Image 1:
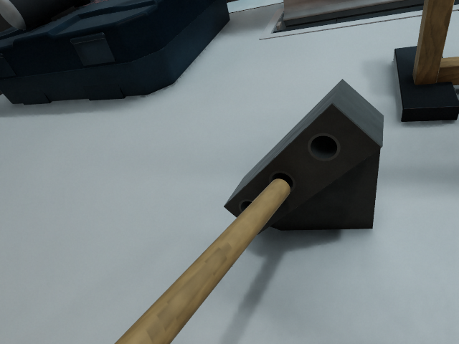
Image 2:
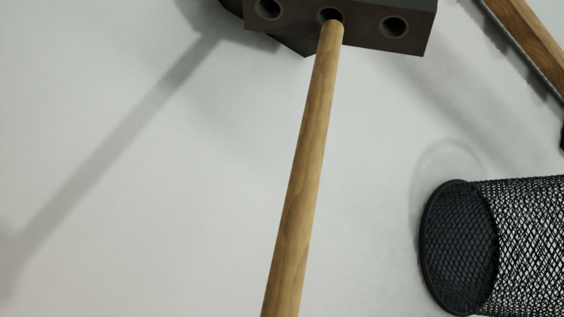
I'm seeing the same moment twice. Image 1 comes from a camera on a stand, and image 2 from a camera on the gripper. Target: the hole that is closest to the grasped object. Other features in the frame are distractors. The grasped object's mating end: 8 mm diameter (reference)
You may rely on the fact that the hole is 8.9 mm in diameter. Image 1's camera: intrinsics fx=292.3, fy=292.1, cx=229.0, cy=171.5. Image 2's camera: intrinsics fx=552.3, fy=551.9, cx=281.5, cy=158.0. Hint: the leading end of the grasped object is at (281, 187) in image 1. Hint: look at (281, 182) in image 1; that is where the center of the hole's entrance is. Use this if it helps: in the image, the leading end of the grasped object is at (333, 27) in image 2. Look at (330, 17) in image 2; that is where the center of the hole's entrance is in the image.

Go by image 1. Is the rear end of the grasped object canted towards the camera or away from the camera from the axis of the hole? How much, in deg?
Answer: 6 deg towards

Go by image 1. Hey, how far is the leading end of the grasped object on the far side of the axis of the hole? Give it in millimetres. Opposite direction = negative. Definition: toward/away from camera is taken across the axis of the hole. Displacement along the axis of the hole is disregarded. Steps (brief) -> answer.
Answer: Image 1: leading end at (281, 187), hole at (281, 182)
Image 2: leading end at (333, 27), hole at (330, 17)
Let g be the gap along the axis, d the offset away from image 1's camera, and s the offset to the right in image 1
s ≈ 0.6 mm
In image 1 it looks 1.7 mm out along the axis: 0.62 g + 0.79 d = 1.7
In image 2 it looks 1.8 mm across the axis (right is positive): -0.9 d + 0.44 s = 1.8
Solving: g = 4.9 mm, d = -1.7 mm
Answer: -1.7

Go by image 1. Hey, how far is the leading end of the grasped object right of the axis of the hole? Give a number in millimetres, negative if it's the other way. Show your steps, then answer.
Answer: Leading end at (281, 187), hole at (281, 182)
Gap along the axis ≈ 4.8 mm
Pushed straight in, it lands at (284, 180)
Its miss has a component of 1.6 px right
Scale that way ≈ 2.56 px/mm
Offset = 1.6 / 2.56 = 0.6 mm
Answer: 0.6

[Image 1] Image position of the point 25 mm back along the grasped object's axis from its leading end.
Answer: (252, 220)

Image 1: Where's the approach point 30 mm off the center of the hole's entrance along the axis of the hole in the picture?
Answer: (256, 234)

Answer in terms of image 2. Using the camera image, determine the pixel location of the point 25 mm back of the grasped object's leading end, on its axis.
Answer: (325, 67)

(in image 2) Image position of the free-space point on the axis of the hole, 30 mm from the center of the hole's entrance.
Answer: (315, 76)

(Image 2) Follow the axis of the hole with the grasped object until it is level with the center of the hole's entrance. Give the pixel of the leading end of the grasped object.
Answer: (335, 18)
